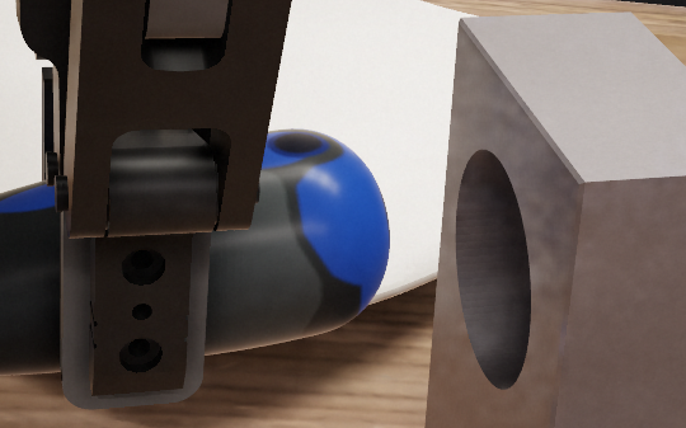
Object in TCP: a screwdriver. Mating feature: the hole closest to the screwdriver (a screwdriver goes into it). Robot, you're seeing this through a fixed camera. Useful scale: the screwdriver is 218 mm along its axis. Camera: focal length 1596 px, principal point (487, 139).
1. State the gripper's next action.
Tilt the screwdriver's rear end 6° up in the image and 2° closer to the camera, pivoting on its leading end. Shift the screwdriver 11 mm down in the image and 6 mm closer to the camera. Then slide it straight in.

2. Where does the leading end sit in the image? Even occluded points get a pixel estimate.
(384, 215)

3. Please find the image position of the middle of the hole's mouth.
(490, 268)

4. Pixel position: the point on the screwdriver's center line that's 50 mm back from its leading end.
(98, 267)

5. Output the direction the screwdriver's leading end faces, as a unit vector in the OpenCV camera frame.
[0.95, -0.16, 0.26]

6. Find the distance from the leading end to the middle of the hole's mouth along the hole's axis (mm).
17 mm
